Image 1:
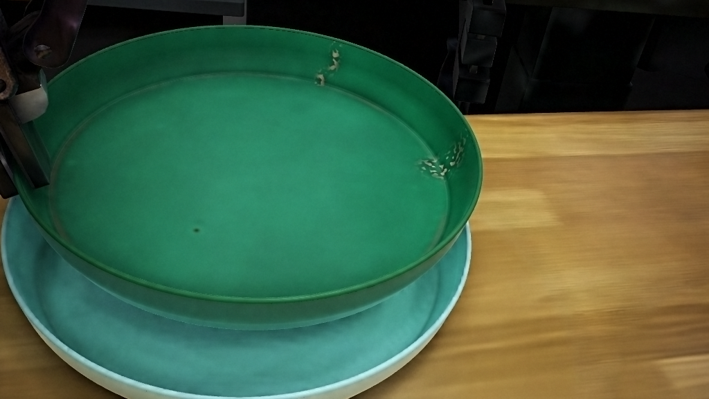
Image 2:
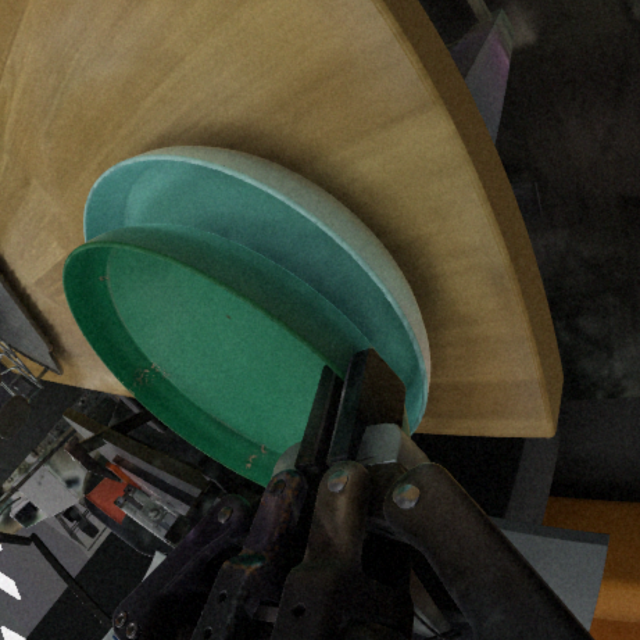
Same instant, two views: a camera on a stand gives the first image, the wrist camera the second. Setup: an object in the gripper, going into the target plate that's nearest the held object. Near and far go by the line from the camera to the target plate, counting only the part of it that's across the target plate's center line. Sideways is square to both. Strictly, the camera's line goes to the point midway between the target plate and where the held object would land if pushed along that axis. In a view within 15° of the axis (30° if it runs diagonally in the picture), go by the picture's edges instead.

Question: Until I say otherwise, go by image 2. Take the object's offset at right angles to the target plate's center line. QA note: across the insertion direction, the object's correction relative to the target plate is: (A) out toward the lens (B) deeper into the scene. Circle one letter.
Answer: A

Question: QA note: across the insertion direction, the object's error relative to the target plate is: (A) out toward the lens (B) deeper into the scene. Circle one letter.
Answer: B

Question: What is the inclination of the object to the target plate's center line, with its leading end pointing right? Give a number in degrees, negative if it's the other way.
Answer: -1

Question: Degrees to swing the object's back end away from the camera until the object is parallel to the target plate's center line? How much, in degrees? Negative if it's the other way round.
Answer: 0

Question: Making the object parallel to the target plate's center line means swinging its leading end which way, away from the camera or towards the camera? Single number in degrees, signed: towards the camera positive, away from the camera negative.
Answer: 0

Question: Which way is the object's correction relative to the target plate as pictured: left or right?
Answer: Left
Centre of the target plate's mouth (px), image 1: (246, 208)
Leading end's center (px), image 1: (254, 178)
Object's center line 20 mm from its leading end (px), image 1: (256, 139)
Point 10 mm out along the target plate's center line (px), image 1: (247, 189)
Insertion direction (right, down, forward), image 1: [-0.11, 0.76, 0.64]
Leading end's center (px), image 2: (239, 368)
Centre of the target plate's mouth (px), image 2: (228, 340)
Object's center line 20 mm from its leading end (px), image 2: (216, 400)
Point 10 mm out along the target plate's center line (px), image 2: (215, 355)
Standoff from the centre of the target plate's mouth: 2.2 mm
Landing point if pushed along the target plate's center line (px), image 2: (241, 364)
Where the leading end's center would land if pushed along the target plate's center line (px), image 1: (254, 182)

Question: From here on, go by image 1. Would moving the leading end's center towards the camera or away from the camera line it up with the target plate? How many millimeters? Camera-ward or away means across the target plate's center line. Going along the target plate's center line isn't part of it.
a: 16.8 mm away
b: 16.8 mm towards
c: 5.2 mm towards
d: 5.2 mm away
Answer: b

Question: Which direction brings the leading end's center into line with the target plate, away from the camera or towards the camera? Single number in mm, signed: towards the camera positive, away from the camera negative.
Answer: 16.8
